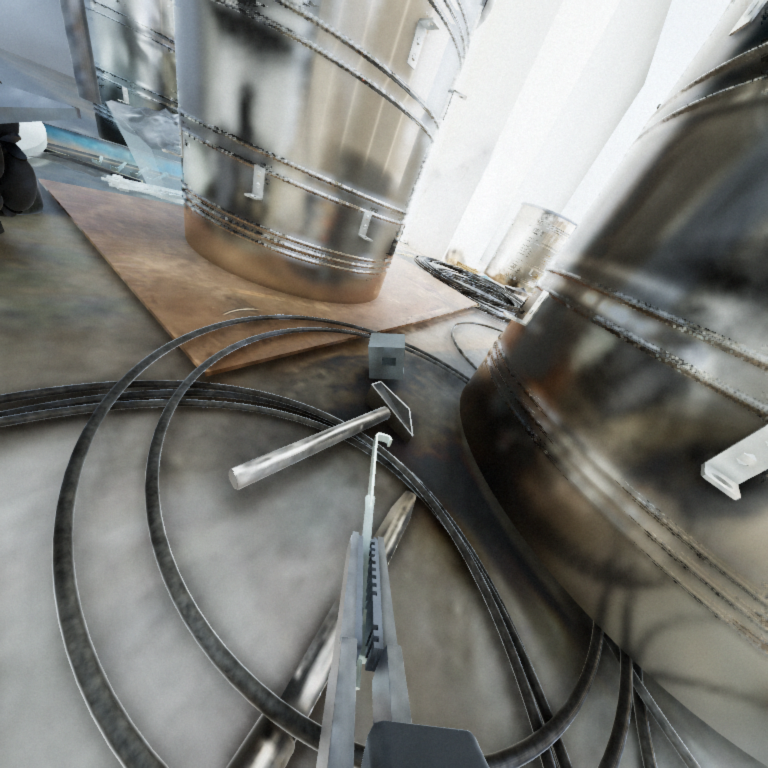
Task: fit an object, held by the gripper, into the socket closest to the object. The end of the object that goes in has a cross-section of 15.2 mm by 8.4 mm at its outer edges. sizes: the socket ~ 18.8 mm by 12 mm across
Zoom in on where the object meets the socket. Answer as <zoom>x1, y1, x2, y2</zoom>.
<zoom>280, 320, 500, 540</zoom>
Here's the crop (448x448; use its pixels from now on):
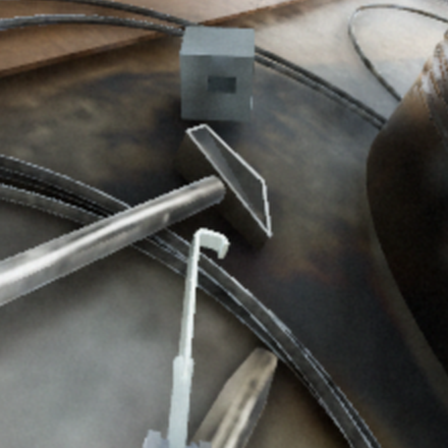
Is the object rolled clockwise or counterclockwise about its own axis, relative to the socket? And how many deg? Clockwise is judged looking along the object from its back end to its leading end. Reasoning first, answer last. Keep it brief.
Across its leading end, its midline runs from [196, 233] to [222, 241]
Matched to the socket, that would run from [195, 237] to [223, 238]
So it's rolled about 18° clockwise
So: clockwise, 18 degrees
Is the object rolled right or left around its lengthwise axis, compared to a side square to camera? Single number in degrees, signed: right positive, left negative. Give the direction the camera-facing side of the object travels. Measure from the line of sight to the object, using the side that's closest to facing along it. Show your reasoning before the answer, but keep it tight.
Across its leading end, its midline runs from [196, 233] to [222, 241]
Square to the camera, that would run from [195, 236] to [223, 238]
So it's rolled about 16° right
So: +16
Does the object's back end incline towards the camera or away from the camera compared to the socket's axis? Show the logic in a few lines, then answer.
If it were straight, the object would be seen about 46° from end-on
It's seen about 42° from end-on
Its back end leans 46 - 42 = 4° towards the camera, so its leading end points away from the camera
So: towards
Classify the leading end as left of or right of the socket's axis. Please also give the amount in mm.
right, 0.5 mm
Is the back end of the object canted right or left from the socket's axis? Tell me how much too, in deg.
right, 1 degree
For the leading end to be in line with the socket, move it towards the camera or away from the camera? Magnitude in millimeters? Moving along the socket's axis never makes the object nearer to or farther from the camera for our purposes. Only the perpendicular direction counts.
away, 1.8 mm
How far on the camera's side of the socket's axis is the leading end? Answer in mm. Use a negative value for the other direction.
+1.8
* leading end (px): [209, 237]
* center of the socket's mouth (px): [221, 84]
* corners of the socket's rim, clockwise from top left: [206, 75], [236, 77], [235, 93], [206, 92]
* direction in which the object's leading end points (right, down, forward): [0.03, -0.51, 0.86]
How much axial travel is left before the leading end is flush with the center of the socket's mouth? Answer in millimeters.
Can't tell exactly from this far: roughly 131 to 167 mm. A closer look would settle it.
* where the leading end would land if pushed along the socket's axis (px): [222, 82]
